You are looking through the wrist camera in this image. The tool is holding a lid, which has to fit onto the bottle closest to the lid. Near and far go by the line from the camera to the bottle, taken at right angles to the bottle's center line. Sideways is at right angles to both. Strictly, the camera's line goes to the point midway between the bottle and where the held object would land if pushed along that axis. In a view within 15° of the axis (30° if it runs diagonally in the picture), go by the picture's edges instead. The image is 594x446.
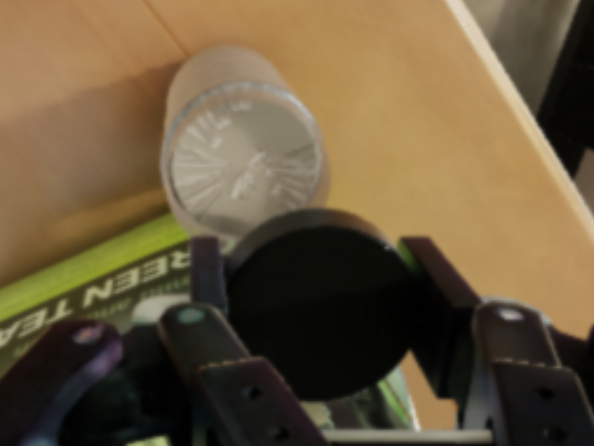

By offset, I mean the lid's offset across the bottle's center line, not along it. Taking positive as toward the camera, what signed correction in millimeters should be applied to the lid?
+28.6 mm

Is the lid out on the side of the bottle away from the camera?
Yes

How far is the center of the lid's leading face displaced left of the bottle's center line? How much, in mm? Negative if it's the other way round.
-5.6
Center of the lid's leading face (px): (310, 295)
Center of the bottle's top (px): (244, 168)
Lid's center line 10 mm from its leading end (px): (318, 316)
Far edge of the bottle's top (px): (265, 231)
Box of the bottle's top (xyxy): [172, 96, 316, 234]
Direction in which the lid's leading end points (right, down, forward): [0.01, -0.39, 0.92]
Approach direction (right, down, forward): [0.01, -0.38, 0.92]
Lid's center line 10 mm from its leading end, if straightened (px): (318, 316)
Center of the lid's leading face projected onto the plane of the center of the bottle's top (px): (296, 257)
